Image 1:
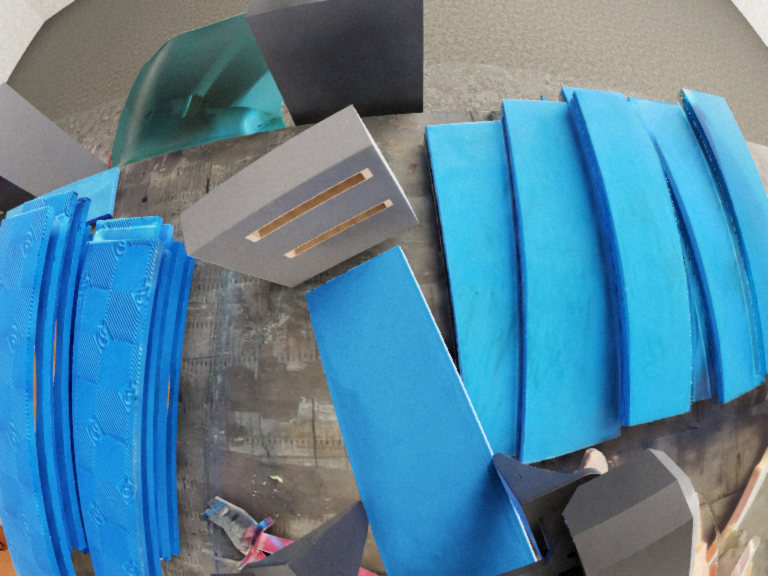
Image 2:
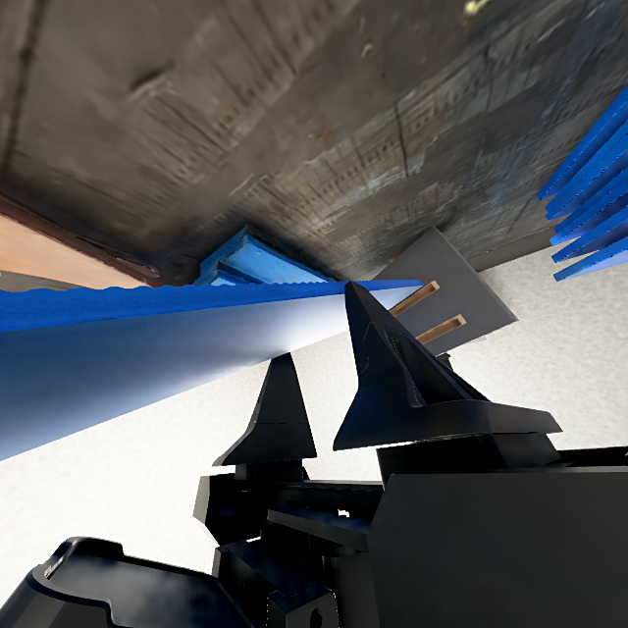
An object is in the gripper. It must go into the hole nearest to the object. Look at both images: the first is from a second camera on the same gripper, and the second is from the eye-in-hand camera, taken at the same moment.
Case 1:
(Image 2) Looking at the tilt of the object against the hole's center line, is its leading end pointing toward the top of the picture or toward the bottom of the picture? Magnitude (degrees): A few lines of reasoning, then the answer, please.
Leading end at (394, 301)
50 mm back along its center line: (373, 306)
If it were straight, that would be at (368, 298)
The difference has a component of 7.5 px toward the bottom of the picture
At about 1.06 px/mm, that's 7.5 / 1.06 = 7.1 mm
Its back end leans asin(7.1 / 50) = 8° that way, so its leading end points toward the top of the picture
So: Up, 8 deg

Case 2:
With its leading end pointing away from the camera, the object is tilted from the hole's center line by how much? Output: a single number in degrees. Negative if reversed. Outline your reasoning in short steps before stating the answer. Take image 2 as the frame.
If it were straight, the object would be seen about 28° from end-on
It's seen about 22° from end-on
Its back end leans 28 - 22 = 6° nearer to the camera, so its leading end points further from the camera
So: 6

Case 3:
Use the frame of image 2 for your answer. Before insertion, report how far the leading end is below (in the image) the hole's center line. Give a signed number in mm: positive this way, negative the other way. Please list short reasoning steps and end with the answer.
Leading end at (394, 301), hole at (406, 304)
Gap along the axis ≈ 29.2 mm
Pushed straight in, it lands at (406, 302)
Its miss has a component of 1.7 px toward the top of the picture
Scale that way ≈ 0.83 px/mm
Offset = 1.7 / 0.83 = 2.0 mm
So: -2.0
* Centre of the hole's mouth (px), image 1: (337, 229)
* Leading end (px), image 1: (352, 270)
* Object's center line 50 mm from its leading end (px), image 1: (377, 343)
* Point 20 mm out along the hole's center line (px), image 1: (347, 256)
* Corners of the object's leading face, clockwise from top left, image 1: (304, 291), (398, 244), (402, 249), (310, 294)
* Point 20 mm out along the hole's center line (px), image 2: (398, 303)
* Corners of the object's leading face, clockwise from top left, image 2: (370, 314), (419, 279), (423, 285), (374, 319)
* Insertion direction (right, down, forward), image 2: [0.75, 0.01, 0.66]
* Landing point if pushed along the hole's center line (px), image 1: (336, 231)

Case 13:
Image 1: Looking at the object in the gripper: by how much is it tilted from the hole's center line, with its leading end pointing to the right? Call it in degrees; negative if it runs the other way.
3

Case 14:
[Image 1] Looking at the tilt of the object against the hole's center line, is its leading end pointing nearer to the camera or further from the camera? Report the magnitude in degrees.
Further, 10 deg

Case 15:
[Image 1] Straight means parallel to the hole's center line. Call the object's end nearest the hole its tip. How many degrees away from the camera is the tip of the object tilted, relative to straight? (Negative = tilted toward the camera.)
10°
